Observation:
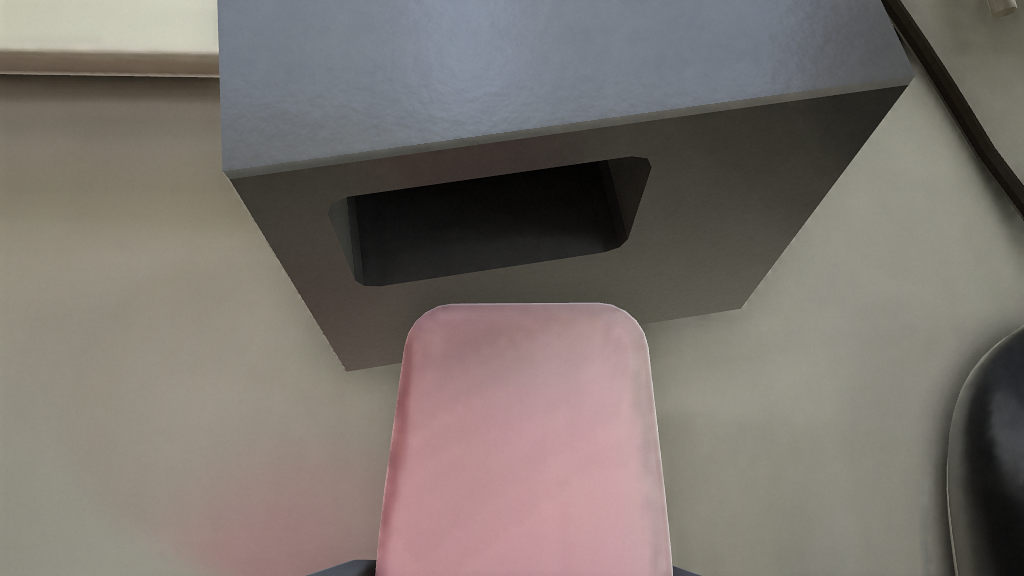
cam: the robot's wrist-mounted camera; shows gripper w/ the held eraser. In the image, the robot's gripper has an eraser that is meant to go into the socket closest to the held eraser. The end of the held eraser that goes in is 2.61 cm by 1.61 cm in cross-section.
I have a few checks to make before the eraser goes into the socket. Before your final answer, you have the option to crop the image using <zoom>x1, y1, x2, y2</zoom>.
<zoom>230, 6, 800, 576</zoom>
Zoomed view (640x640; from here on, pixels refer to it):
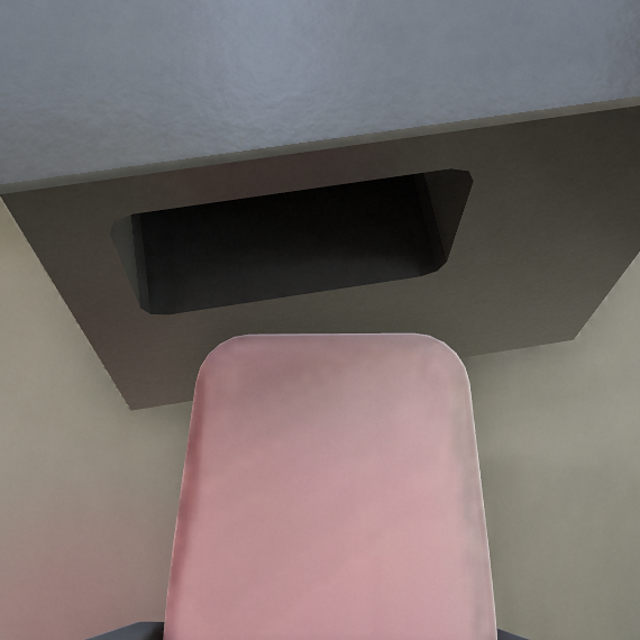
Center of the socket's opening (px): (295, 249)
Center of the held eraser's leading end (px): (337, 345)
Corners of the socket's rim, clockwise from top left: (102, 218), (478, 164), (443, 273), (144, 318)
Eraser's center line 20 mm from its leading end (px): (336, 580)
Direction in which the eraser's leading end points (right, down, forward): [0.01, -0.98, 0.22]
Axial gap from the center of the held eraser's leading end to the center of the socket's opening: 7.0 mm
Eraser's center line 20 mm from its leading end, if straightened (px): (382, 575)
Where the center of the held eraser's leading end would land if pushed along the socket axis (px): (324, 275)
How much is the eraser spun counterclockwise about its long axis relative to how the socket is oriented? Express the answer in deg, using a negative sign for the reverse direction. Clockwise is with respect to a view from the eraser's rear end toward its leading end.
11
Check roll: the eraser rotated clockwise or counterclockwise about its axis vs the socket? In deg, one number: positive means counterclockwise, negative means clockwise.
11
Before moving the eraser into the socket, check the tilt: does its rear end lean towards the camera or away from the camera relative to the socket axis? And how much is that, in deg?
Away, 10 deg
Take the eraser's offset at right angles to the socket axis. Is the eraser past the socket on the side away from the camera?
Yes
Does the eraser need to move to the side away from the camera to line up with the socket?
No
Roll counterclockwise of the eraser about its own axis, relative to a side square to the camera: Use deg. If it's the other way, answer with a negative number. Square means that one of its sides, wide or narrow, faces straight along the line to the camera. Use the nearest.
8
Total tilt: 15 deg
